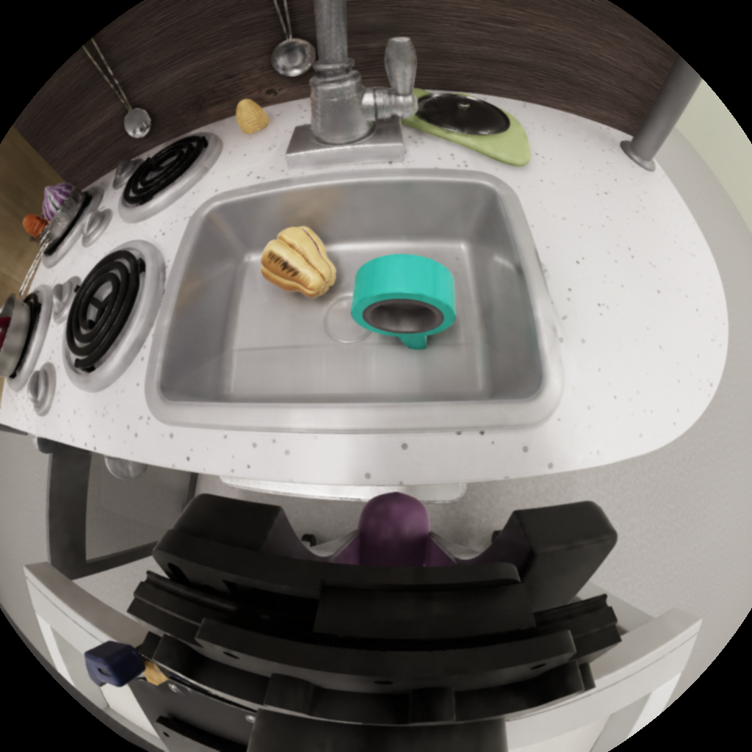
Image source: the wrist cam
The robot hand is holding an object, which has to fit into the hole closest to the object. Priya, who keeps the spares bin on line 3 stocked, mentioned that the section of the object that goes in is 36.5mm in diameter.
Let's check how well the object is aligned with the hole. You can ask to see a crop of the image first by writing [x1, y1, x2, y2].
[220, 230, 600, 610]
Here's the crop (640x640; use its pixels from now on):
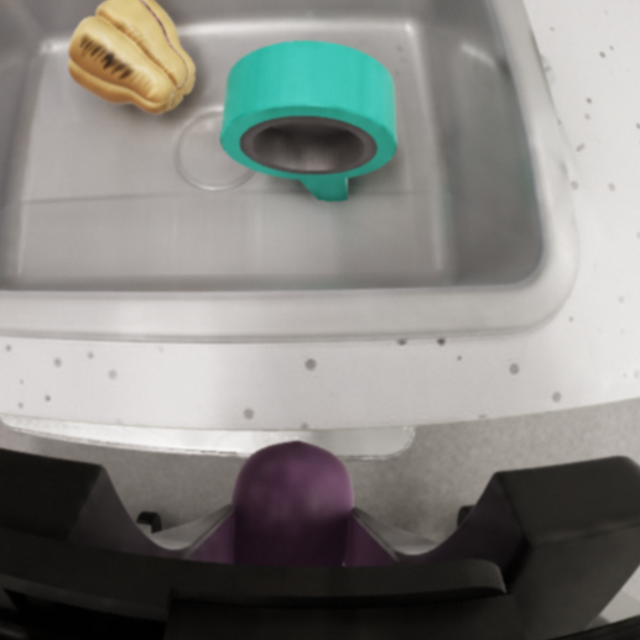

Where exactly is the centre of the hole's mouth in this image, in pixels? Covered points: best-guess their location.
x=308, y=148

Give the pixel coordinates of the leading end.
x=297, y=440

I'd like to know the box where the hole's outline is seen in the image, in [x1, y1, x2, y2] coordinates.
[251, 122, 365, 170]

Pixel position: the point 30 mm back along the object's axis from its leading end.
x=289, y=532

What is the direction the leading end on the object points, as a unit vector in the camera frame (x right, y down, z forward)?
[0.08, -0.96, 0.27]

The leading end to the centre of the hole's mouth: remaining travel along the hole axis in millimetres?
96.4 mm

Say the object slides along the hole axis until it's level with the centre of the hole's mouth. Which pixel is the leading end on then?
x=313, y=146

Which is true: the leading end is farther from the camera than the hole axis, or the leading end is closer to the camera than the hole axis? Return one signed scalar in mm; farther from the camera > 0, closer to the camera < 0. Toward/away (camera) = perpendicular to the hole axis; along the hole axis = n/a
-2.1

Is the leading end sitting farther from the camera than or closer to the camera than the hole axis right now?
Closer

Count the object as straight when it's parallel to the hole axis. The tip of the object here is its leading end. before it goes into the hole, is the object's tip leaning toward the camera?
no

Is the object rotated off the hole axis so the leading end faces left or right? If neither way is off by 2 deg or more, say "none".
none

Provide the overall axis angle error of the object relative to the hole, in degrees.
2 deg
